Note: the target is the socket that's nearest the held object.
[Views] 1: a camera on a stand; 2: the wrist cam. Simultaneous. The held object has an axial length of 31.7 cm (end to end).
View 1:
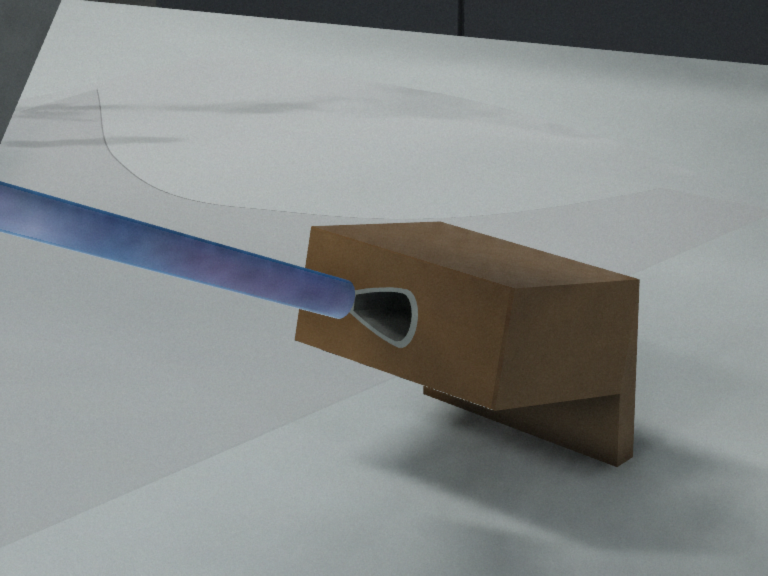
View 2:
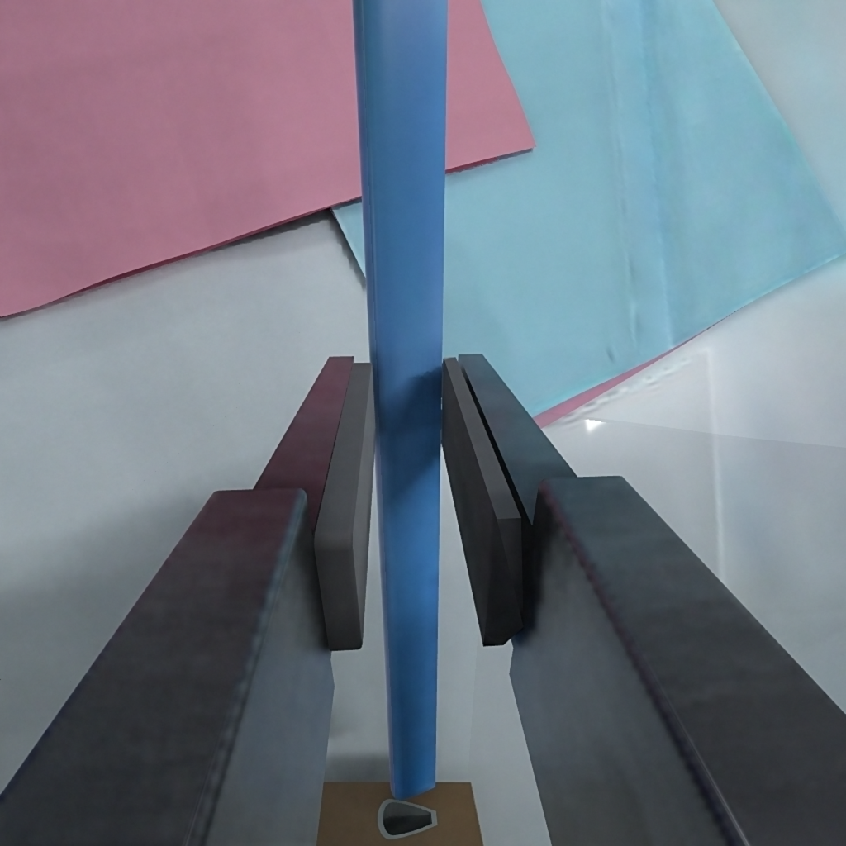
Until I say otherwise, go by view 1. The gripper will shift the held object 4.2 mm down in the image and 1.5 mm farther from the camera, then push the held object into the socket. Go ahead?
No. Tilt the held object's back end 11 degrees down in the image and 10 degrees farther from the camera, pivoting on its leading end. Then make that move, and slide it straight in.
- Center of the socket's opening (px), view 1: (382, 311)
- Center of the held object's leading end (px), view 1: (326, 294)
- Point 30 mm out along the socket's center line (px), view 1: (276, 320)
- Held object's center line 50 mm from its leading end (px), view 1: (170, 252)
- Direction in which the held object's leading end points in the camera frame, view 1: [0.52, 0.15, 0.84]
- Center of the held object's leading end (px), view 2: (412, 783)
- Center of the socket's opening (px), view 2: (407, 818)
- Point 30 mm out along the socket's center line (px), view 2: (416, 732)
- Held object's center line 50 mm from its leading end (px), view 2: (410, 660)
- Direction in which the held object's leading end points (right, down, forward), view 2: [0.00, 0.93, 0.38]
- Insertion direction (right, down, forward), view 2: [-0.10, 0.98, 0.15]
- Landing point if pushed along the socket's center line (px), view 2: (407, 833)
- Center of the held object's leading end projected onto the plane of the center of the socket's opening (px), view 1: (386, 290)

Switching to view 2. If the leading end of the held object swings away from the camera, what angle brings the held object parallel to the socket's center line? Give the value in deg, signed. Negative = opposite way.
-14

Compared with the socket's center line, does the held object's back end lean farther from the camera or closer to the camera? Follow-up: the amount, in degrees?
Closer, 14 degrees

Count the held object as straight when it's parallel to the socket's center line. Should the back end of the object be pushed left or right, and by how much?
Right, 4°

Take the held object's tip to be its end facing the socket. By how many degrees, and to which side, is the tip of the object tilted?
4° to the right
